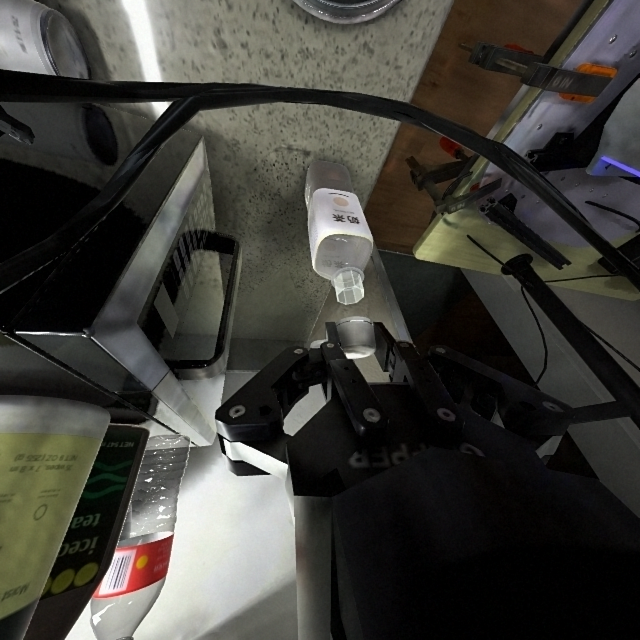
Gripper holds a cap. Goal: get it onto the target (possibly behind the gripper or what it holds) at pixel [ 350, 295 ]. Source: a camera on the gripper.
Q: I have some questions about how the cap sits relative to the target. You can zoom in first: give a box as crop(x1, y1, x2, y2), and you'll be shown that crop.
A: crop(280, 260, 400, 380)
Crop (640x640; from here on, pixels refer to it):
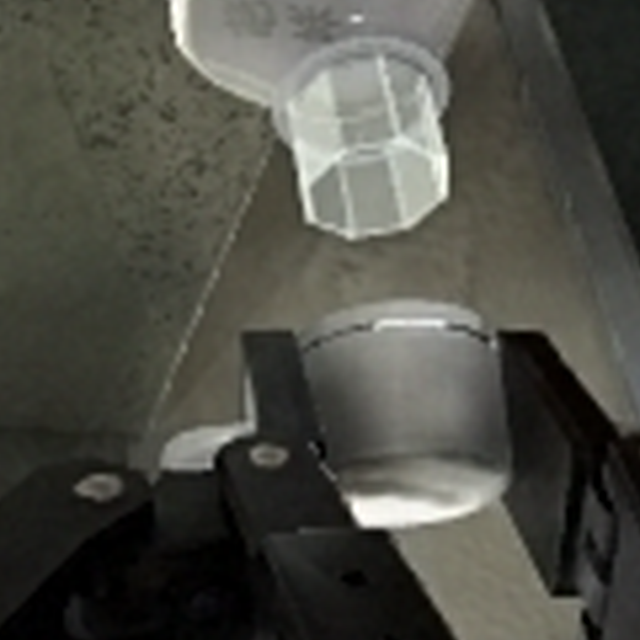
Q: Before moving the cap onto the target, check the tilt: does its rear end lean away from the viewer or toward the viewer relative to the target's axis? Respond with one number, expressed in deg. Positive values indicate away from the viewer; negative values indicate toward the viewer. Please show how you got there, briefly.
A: If it were straight, the cap would be seen about 59° from end-on
It's seen about 66° from end-on
Its rear end leans 66 - 59 = 7° away from the viewer, so its leading end points toward the viewer
Answer: 7
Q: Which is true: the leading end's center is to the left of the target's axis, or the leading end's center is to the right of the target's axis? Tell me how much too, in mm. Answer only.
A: 3.1 mm left
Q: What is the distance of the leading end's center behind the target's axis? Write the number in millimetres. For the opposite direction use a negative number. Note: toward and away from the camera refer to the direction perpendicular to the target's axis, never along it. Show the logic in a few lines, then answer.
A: Leading end at (389, 348), target at (376, 191)
Gap along the axis ≈ 36.4 mm
Pushed straight on, it lands at (350, 161)
Its miss has a component of 35.1 px toward the viewer
Scale that way ≈ 3.82 px/mm
Offset = 35.1 / 3.82 = 9.2 mm
Answer: -9.2
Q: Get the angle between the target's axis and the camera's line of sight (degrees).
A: 51
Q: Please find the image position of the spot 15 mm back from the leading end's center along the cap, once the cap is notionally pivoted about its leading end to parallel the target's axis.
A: (408, 438)
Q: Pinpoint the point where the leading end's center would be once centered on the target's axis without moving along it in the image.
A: (416, 374)
